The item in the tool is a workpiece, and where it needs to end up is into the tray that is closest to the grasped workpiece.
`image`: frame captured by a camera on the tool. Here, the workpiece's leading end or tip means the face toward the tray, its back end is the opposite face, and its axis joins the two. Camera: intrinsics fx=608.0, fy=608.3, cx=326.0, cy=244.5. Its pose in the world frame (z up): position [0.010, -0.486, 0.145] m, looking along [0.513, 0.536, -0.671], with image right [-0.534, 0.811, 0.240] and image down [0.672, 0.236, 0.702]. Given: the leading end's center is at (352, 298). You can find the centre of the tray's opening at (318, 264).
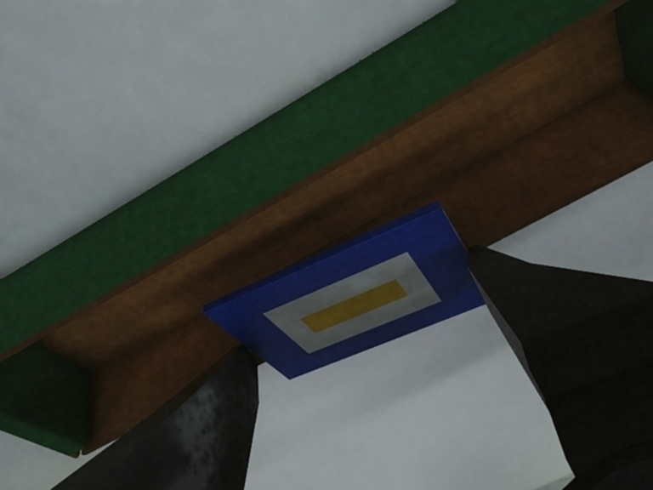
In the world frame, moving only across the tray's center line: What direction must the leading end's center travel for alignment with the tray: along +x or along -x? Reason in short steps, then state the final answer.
Move right ≈ -5.9 mm, along [-0.72, 0.70, 0.00]
Move farther from the camera ≈ -10.0 mm, along [0.70, 0.72, 0.00]
x: -5.9 × -0.72 + -10.0 × 0.7 = -2.8 mm
Final answer: -x
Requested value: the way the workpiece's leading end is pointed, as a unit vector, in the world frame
[-0.09, 0.09, -0.99]
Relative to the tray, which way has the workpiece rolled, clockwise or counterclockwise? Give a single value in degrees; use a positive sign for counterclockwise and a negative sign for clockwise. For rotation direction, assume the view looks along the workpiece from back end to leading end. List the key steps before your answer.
Across its leading end, its midline runs from (249, 341) to (467, 250)
Matched to the tray, that would run from (248, 340) to (468, 252)
So it's rolled about 1° counterclockwise
Final answer: 1
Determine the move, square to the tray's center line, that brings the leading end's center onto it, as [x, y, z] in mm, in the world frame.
[-2.8, -11.3, 0.0]
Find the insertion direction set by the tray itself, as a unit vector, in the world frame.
[0.00, 0.00, -1.00]
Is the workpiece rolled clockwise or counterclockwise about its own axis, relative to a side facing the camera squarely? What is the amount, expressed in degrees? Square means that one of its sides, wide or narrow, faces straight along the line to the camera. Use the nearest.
20 deg counterclockwise
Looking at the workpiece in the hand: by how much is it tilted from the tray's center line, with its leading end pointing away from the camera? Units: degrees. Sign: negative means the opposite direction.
0
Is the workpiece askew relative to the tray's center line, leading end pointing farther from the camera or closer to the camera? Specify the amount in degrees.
0 deg
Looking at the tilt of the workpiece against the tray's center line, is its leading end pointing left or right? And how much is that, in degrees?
7 deg right
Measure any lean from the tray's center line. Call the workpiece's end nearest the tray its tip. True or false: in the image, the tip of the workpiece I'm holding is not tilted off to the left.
True
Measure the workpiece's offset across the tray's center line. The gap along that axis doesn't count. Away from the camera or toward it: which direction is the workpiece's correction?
Toward the camera.
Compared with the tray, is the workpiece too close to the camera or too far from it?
Too far
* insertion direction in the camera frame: [-0.24, -0.70, 0.67]
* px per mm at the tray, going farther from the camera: 2.3
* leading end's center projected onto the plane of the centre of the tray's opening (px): (344, 278)
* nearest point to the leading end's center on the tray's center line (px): (325, 284)
